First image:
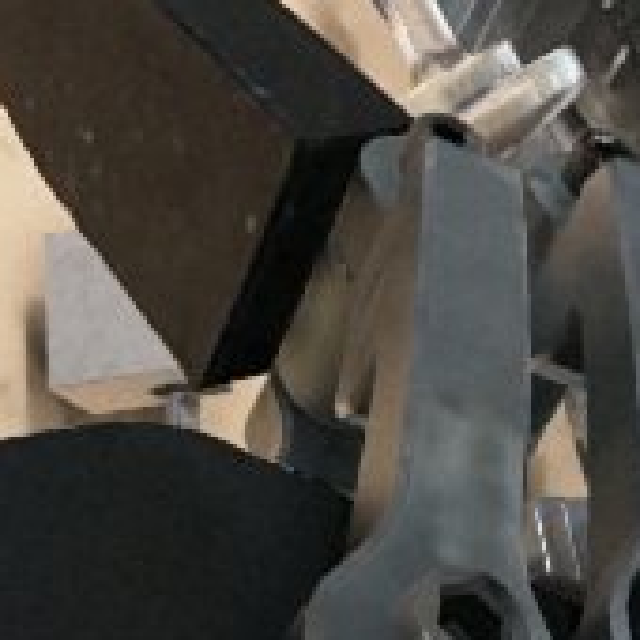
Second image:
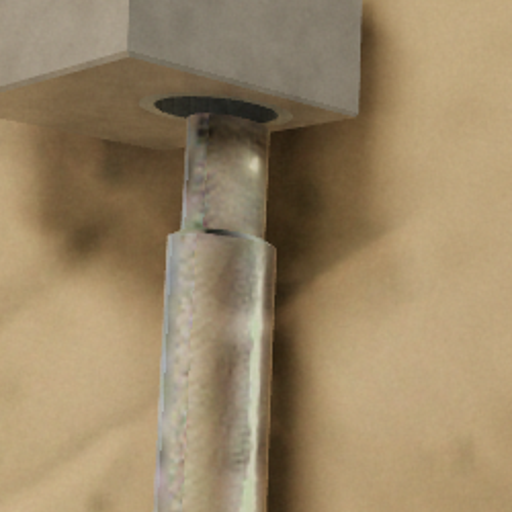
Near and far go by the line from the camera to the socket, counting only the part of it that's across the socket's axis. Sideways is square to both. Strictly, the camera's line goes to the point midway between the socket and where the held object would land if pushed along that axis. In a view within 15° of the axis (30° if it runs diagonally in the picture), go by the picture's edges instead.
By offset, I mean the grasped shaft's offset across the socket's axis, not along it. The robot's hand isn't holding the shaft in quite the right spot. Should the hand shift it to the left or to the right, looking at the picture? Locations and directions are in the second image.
It should shift it to the left.
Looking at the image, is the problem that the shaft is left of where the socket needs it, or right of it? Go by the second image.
It's right of it.
